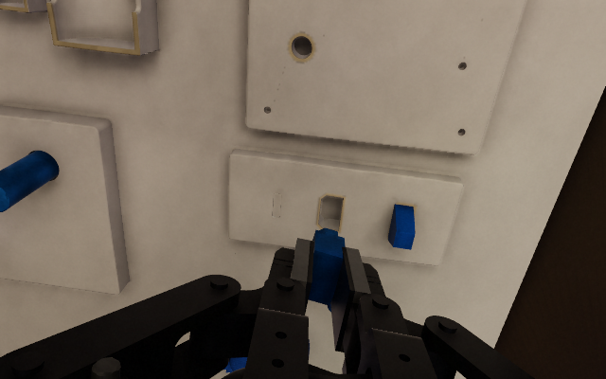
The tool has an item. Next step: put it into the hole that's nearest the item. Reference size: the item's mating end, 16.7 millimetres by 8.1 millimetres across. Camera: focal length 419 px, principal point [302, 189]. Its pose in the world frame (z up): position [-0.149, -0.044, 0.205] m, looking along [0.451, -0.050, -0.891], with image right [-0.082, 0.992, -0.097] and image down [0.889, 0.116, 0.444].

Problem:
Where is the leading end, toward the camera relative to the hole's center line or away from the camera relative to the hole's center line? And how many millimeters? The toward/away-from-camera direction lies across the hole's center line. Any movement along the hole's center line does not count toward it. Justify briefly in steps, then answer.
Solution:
Leading end at [323, 245], hole at [330, 213]
Gap along the axis ≈ 40.3 mm
Pushed straight in, it lands at [327, 201]
Its miss has a component of 11.9 px toward the camera
Scale that way ≈ 1.7 px/mm
Offset = 11.9 / 1.7 = 7.0 mm
Answer: 7.0 mm toward
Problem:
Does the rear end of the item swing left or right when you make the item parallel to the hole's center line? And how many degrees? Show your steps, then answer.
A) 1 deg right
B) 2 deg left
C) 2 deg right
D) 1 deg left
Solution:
Leading end at [323, 245]
20 mm back along its center line: [322, 270]
If it were straight, that would be at [320, 275]
The difference has a component of 2.1 px right
At about 2.61 px/mm, that's 2.1 / 2.61 = 0.8 mm
Its rear end leans asin(0.8 / 20) = 2° that way, so its leading end points left
Answer: B
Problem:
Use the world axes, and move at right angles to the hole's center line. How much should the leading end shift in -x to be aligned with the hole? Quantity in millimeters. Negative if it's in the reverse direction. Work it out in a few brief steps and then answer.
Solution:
Move right ≈ 2.0 mm, along [-0.03, 1.00, 0.00]
Move away from the camera ≈ 7.0 mm, along [1.00, 0.03, 0.00]
x: 2.0 × -0.03 + 7.0 × 1.0 = 6.9 mm
Answer: -6.9
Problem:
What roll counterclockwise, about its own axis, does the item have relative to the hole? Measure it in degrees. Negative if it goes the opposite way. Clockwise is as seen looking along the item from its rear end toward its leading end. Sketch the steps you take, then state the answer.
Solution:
Across its leading end, its midline runs from [314, 243] to [332, 248]
Matched to the hole, that would run from [313, 244] to [332, 246]
So it's rolled about 11° clockwise
Answer: -11
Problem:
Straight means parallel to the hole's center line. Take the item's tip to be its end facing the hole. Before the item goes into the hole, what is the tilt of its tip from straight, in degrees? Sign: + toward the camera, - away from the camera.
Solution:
-7°
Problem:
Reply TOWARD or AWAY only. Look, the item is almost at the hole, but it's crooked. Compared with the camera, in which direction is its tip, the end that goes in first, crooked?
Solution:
AWAY
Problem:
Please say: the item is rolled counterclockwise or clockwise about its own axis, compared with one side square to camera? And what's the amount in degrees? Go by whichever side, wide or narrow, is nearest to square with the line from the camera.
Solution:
16 deg clockwise
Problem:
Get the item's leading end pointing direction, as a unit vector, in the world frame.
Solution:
[0.12, -0.04, -0.99]
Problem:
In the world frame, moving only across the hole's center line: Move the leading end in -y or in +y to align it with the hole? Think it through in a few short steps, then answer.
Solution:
Move right ≈ 2.0 mm, along [-0.03, 1.00, 0.00]
Move away from the camera ≈ 7.0 mm, along [1.00, 0.03, 0.00]
y: 2.0 × 1.0 + 7.0 × 0.03 = 2.2 mm
Answer: +y
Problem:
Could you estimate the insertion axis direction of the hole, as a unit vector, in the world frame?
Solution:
[0.00, 0.00, -1.00]
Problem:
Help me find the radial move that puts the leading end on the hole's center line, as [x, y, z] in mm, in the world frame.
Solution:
[6.9, 2.3, 0.0]
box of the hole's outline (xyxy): [318, 196, 343, 231]
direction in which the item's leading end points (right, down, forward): [0.05, -0.34, 0.94]
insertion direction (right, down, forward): [0.10, -0.44, 0.89]
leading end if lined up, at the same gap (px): [326, 259]
